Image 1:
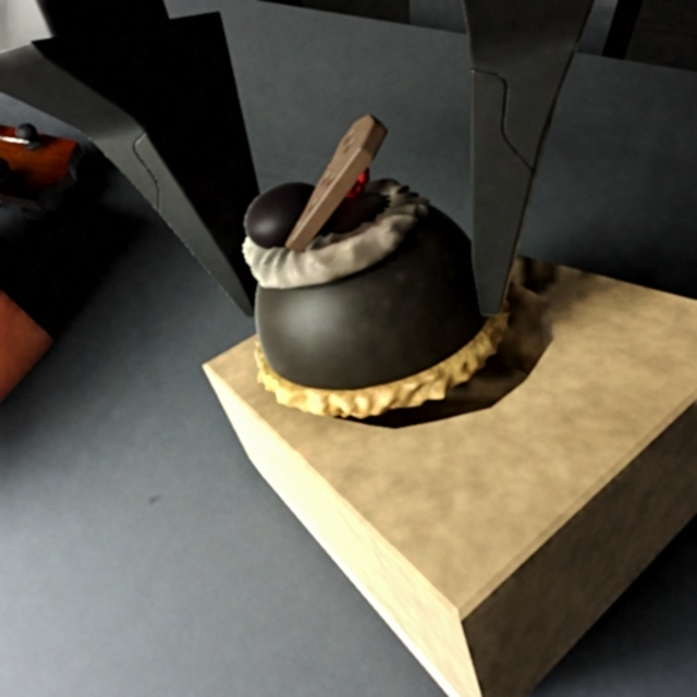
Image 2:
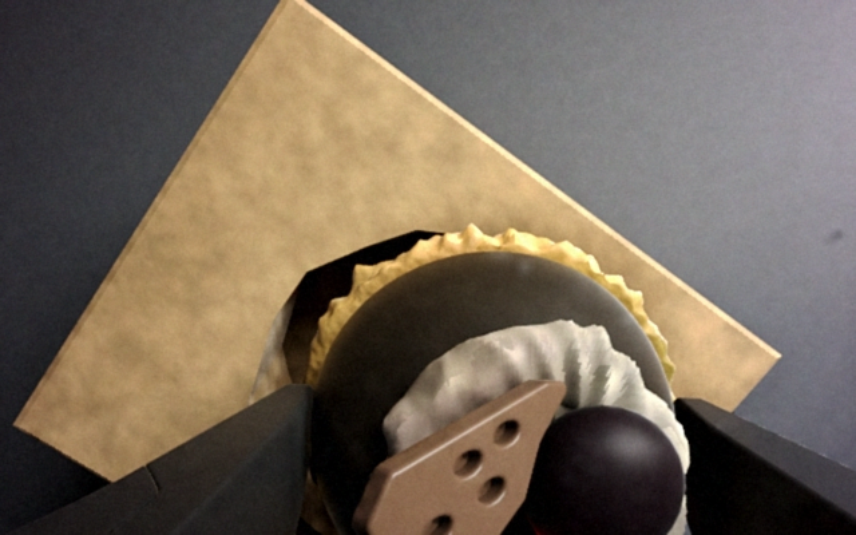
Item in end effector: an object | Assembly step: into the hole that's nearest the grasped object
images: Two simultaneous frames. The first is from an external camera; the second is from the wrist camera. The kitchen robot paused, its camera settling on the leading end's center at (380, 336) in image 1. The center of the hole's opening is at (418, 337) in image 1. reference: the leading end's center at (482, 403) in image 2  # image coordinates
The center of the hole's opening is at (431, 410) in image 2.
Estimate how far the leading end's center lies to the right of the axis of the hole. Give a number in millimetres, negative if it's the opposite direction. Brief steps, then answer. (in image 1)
Leading end at (380, 336), hole at (418, 337)
Gap along the axis ≈ 2.6 mm
Pushed straight in, it lands at (383, 344)
Its miss has a component of 36.1 px left
Scale that way ≈ 3.88 px/mm
Offset = 36.1 / 3.88 = 9.3 mm
So: -9.3
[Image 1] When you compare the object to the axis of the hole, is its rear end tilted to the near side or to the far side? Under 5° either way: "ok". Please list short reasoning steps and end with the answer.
Leading end at (380, 336)
50 mm back along its center line: (325, 143)
If it were straight, that would be at (326, 142)
The difference has a component of 0.6 px to the near side
At about 1.14 px/mm, that's 0.6 / 1.14 = 0.5 mm
Its rear end leans asin(0.5 / 50) = 1° that way, so its leading end points to the far side
So: ok
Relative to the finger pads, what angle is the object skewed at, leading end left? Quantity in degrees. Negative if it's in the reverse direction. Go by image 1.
-1
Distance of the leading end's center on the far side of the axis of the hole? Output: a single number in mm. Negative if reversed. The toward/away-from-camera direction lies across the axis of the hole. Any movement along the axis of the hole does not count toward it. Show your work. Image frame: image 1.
Image 1: leading end at (380, 336), hole at (418, 337)
Image 2: leading end at (482, 403), hole at (431, 410)
Let g be the gap along the axis, d the offset away from image 1's camera, and s the offset to the right in image 1
s ≈ -9.3 mm
In image 1 it looks 2.5 mm out along the axis: 0.83 g + 0.55 d + 0.02 s = 2.5
In image 2 it looks -1.0 mm out along the axis: 0.43 g + 0.85 d + 0.31 s = -1.0
Solving: g = 2.7 mm, d = 0.9 mm
So: 0.9
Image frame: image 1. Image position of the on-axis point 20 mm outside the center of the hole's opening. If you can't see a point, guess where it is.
(402, 269)
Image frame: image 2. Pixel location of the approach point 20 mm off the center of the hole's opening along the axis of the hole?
(434, 468)
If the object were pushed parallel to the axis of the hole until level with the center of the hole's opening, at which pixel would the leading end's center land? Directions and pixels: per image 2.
(481, 396)
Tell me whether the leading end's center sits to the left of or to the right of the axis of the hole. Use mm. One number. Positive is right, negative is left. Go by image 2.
9.2
